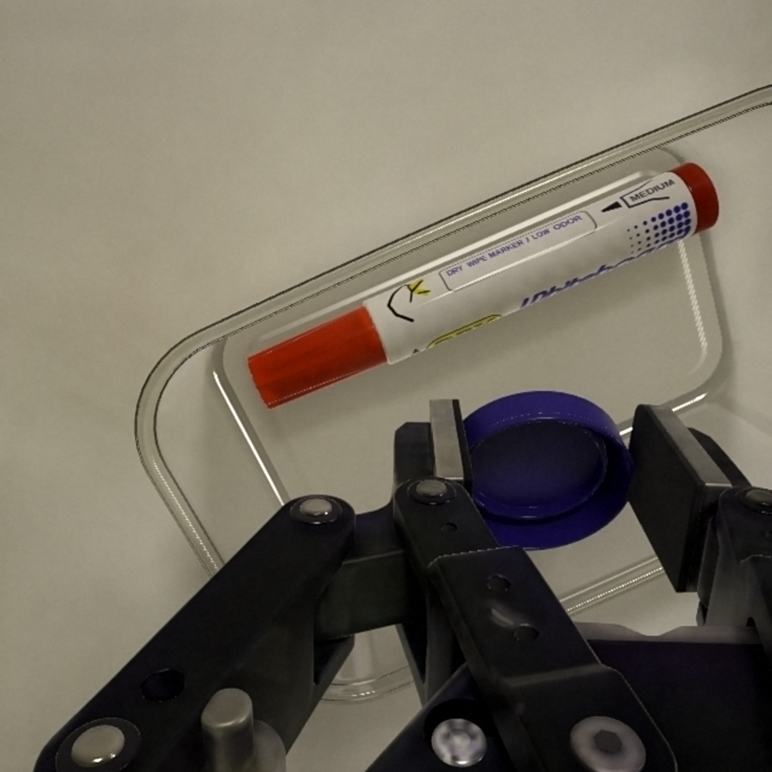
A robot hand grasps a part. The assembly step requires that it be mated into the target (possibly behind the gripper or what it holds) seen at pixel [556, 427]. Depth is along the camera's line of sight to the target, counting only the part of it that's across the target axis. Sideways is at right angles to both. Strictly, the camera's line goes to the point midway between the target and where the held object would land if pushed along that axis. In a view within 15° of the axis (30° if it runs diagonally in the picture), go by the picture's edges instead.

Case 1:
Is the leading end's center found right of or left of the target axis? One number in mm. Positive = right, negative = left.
-9.3
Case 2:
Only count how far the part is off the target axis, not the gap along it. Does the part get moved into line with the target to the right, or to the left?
right
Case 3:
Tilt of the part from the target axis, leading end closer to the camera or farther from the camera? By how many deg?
7 degrees closer
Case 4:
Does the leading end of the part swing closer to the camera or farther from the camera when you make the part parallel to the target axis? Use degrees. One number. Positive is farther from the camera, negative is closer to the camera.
7
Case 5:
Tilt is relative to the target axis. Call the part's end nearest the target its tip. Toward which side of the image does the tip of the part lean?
Right
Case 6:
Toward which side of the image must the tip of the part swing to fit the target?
Left
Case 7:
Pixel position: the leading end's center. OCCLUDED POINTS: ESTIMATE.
(531, 459)
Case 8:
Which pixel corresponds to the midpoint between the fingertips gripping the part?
(540, 442)
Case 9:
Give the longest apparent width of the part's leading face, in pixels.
181
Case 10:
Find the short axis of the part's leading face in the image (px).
127
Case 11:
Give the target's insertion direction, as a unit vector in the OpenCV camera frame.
[-0.18, -0.35, 0.92]
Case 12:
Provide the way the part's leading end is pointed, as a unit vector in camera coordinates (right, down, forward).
[0.00, -0.62, 0.78]
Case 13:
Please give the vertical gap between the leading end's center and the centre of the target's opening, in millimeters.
7.6
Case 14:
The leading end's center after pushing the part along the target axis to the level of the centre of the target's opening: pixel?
(519, 445)
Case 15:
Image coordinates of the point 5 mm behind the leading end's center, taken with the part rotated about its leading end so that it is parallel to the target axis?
(539, 469)
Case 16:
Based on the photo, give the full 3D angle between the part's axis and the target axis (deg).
21
